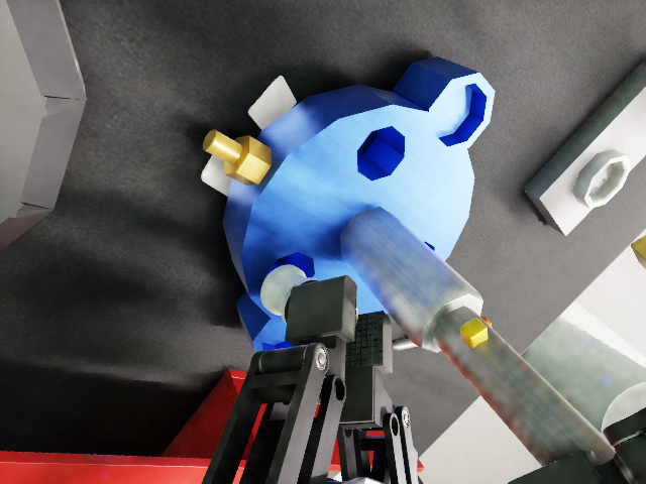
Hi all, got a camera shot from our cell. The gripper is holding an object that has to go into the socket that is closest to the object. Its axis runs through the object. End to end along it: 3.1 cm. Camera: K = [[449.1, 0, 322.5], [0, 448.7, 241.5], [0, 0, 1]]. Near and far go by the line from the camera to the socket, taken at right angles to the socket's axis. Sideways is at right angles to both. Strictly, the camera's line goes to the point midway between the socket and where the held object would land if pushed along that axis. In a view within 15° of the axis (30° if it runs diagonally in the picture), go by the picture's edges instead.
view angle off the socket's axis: 44 deg

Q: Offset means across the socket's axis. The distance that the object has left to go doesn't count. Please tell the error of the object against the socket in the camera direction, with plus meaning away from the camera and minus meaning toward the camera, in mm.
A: -3 mm

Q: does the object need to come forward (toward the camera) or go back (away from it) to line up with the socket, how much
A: back, 3 mm
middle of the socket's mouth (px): (291, 274)
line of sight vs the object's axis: 43 deg
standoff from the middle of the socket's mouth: 5 mm
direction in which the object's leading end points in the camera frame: [-0.63, -0.32, 0.70]

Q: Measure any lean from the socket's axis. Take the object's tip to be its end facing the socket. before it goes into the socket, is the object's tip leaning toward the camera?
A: no
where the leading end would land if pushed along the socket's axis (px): (275, 278)

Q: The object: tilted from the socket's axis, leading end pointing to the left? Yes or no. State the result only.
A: yes

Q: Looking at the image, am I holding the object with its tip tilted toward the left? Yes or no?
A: Yes
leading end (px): (280, 286)
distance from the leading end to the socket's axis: 6 mm
